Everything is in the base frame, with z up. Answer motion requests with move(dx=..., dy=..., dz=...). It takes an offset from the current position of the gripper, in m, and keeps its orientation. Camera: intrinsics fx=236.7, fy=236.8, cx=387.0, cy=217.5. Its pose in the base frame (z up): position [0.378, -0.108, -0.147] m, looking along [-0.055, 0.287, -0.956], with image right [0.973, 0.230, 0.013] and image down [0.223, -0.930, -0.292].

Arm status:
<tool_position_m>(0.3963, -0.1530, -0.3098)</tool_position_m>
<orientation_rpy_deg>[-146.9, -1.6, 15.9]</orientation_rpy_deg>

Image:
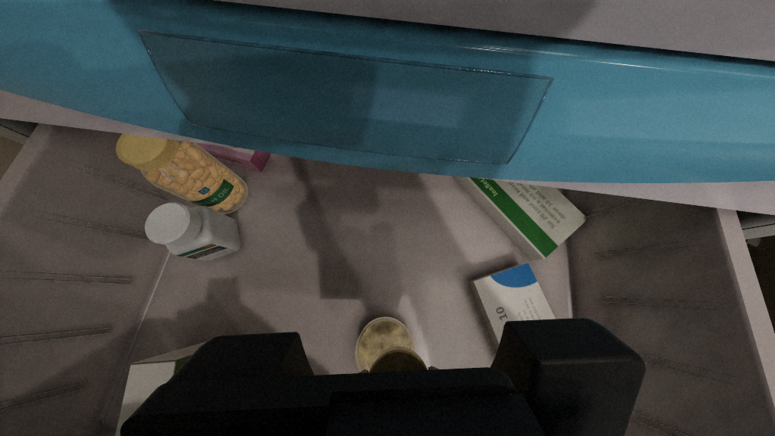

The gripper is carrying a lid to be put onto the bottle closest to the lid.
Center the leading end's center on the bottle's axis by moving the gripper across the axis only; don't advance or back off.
move(dx=-0.0087, dy=0.0033, dz=0.0000)

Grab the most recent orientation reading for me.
[-146.9, -1.6, 15.9]
